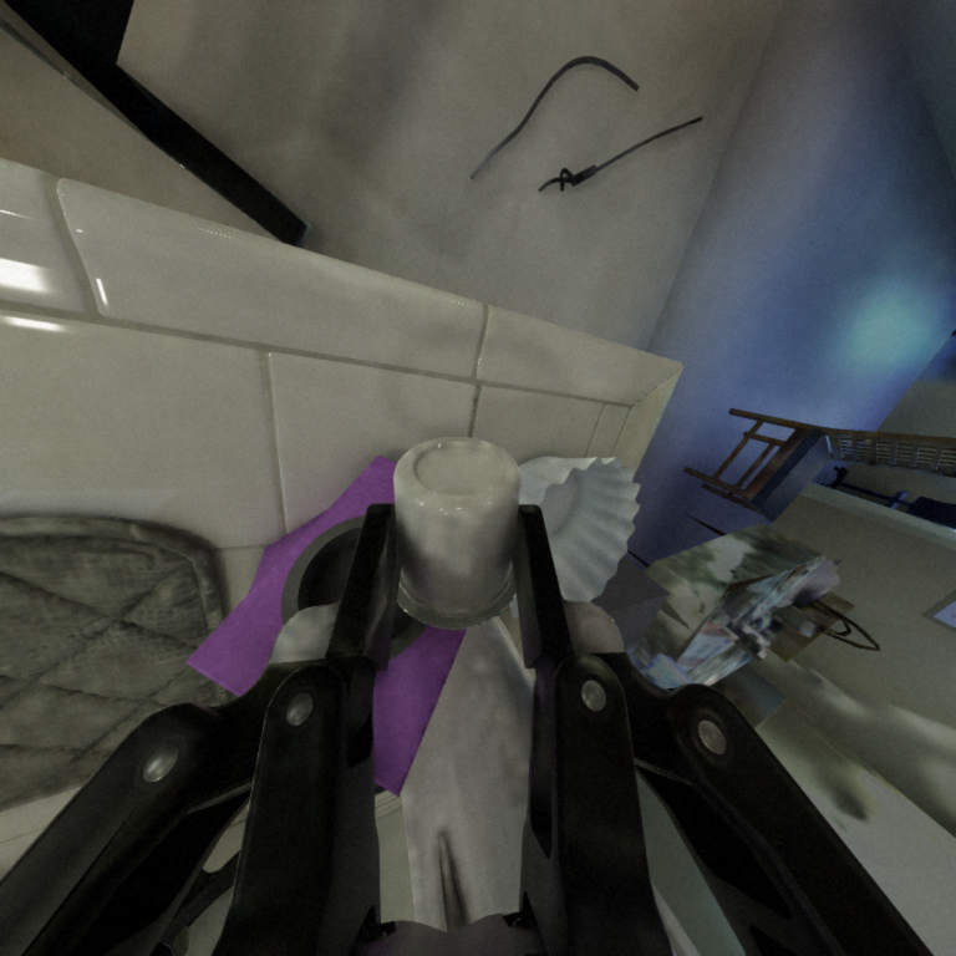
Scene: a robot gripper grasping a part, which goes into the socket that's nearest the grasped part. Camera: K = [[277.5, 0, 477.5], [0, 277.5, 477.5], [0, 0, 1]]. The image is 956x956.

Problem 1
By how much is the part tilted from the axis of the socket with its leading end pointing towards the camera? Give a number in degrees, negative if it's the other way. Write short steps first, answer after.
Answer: Leading end at [456, 561]
30 mm back along its center line: [458, 504]
If it were straight, that would be at [465, 525]
The difference has a component of 24.3 px farther from the camera
At about 2.98 px/mm, that's 24.3 / 2.98 = 8.2 mm
Its back end leans asin(8.2 / 30) = 16° that way, so its leading end points closer to the camera
Final answer: 16
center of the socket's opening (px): [366, 580]
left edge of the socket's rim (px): [297, 595]
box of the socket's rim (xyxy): [297, 525, 429, 652]
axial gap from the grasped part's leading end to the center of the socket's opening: 19.0 mm
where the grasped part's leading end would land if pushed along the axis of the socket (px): [452, 577]
